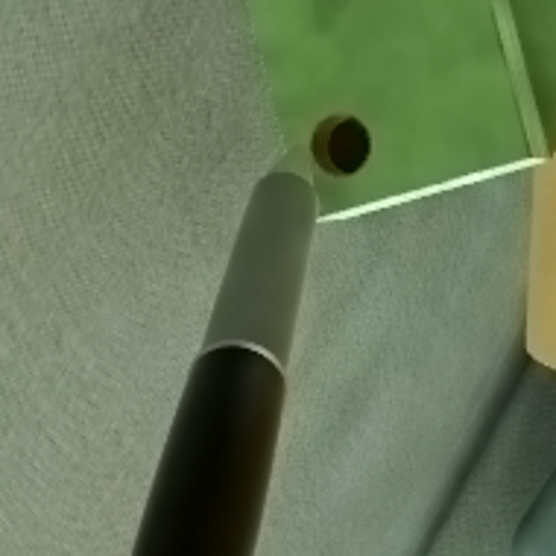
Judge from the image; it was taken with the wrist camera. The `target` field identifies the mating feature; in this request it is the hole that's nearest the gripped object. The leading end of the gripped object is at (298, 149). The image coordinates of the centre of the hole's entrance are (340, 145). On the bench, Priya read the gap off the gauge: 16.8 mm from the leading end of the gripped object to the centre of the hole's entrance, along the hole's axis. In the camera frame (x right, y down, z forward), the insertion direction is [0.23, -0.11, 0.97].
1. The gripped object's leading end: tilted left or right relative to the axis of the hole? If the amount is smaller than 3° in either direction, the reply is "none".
left

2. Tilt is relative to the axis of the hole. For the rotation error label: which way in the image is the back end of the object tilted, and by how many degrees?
Right, 8°

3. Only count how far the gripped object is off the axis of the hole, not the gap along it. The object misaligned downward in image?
Yes

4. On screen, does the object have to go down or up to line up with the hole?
Up

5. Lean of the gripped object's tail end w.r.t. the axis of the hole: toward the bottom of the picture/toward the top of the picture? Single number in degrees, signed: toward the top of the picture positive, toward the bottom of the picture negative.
-26
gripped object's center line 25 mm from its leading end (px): (279, 222)
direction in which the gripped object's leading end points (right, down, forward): [0.08, -0.53, 0.84]
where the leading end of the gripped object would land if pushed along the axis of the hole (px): (325, 151)
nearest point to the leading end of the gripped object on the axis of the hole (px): (314, 142)
